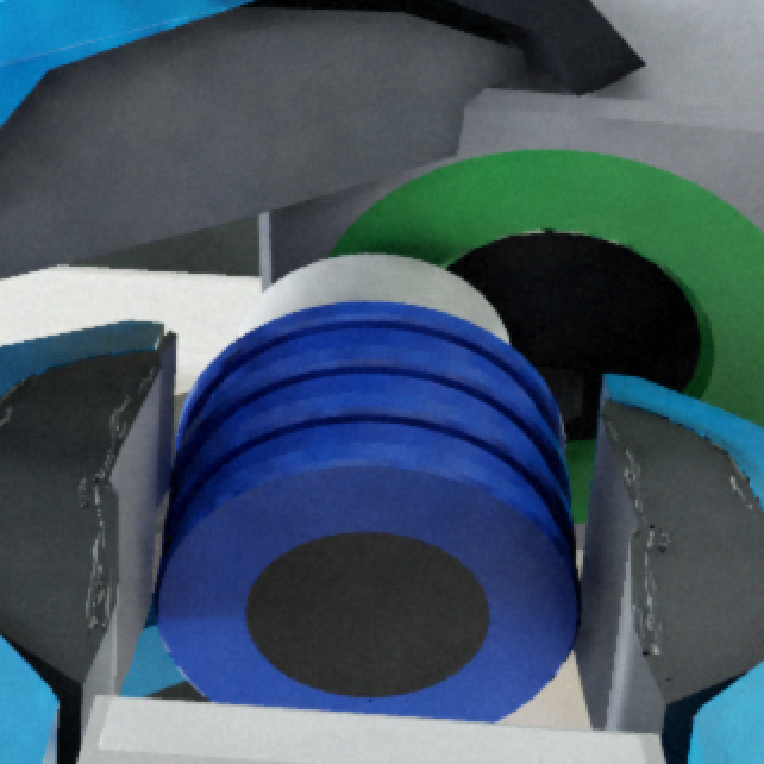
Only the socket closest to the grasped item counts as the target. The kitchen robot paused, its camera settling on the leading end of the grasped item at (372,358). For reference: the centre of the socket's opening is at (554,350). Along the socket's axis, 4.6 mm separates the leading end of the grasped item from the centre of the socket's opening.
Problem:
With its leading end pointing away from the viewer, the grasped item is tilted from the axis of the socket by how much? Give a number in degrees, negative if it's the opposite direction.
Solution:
3
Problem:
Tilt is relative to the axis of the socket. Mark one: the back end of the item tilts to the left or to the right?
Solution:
right
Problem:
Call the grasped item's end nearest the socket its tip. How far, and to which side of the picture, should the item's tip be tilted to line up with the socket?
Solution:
6° to the right
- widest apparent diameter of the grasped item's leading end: 276 px
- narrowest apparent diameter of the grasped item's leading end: 210 px
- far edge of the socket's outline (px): (538,454)
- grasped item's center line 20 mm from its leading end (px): (370,481)
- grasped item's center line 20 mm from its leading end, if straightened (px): (350,485)
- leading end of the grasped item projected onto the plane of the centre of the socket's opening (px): (377,332)
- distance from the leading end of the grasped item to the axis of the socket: 20.8 mm
